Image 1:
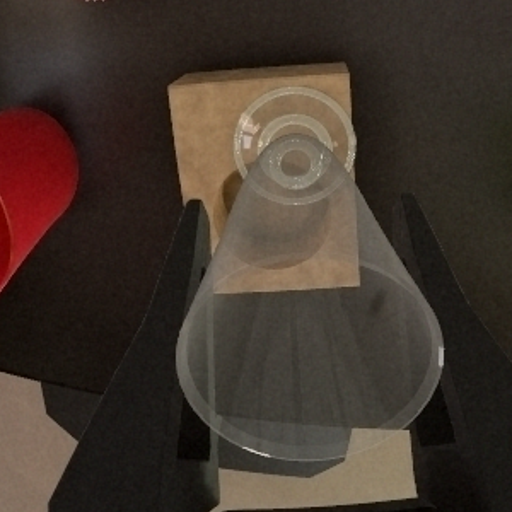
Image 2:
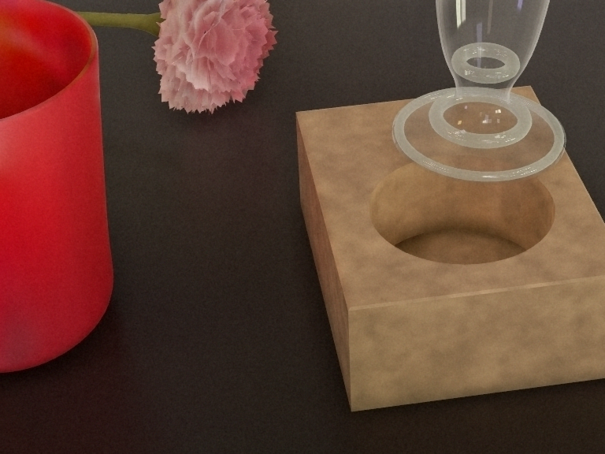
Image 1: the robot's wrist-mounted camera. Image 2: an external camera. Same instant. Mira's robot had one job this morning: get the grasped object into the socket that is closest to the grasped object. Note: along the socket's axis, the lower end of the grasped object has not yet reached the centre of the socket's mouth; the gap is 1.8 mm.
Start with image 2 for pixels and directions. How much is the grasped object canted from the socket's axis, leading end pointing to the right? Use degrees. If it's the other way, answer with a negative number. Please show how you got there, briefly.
Leading end at [478, 136]
30 mm back along its center line: [487, 50]
If it were straight, that would be at [481, 51]
The difference has a component of 5.7 px to the right
At about 3.42 px/mm, that's 5.7 / 3.42 = 1.7 mm
Its tail end leans asin(1.7 / 30) = 3° that way, so its leading end points to the left
So: -3

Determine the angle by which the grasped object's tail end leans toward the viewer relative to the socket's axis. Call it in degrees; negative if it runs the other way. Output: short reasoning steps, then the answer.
Leading end at [478, 136]
30 mm back along its center line: [487, 50]
If it were straight, that would be at [481, 51]
The difference has a component of 1.0 px away from the viewer
At about 1.69 px/mm, that's 1.0 / 1.69 = 0.6 mm
Its tail end leans asin(0.6 / 30) = 1° that way, so its leading end points toward the viewer
So: -1

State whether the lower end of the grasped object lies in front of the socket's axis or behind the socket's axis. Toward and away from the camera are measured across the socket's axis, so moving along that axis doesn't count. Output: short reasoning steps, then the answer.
Image 2: leading end at [478, 136], socket at [461, 206]
Image 1: leading end at [294, 146], socket at [271, 216]
Let g be the gap along the axis, d the offset away from image 2's camera, and s the offset to the right in image 2
s ≈ 4.3 mm
In image 2 it looks 21.7 mm out along the axis: 0.81 g + 0.59 d = 21.7
In image 1 it looks -31.1 mm out along the axis: 0.4 g - 0.92 d - 0.01 s = -31.1
Solving: g = 1.7 mm, d = 34.5 mm
So: Behind
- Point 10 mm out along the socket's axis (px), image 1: [270, 225]
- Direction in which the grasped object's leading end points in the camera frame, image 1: [-0.13, -0.28, 0.95]
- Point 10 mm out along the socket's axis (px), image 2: [462, 178]
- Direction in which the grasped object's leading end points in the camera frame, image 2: [-0.01, 0.81, 0.59]
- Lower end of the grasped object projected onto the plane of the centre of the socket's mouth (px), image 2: [478, 141]
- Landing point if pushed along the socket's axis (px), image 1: [294, 145]
